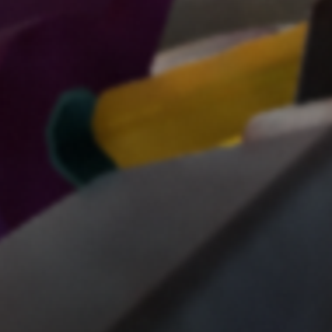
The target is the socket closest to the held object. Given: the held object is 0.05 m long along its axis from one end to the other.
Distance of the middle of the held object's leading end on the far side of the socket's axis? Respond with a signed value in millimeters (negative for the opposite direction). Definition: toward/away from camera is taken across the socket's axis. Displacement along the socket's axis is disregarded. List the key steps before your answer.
Leading end at (111, 134), socket at (88, 142)
Gap along the axis ≈ 1.5 mm
Pushed straight in, it lands at (103, 136)
Its miss has a component of 16.6 px to the far side
Scale that way ≈ 4.72 px/mm
Offset = 16.6 / 4.72 = 3.5 mm
=> 3.5

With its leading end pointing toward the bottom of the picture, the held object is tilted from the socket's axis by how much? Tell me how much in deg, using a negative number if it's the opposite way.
4

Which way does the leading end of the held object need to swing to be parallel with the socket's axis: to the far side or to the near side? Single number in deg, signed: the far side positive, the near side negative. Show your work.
If it were straight, the held object would be seen about 48° from end-on
It's seen about 56° from end-on
Its rear end leans 56 - 48 = 8° to the far side, so its leading end points to the near side
=> 8
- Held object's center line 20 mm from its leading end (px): (225, 96)
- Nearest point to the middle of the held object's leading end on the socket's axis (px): (95, 140)
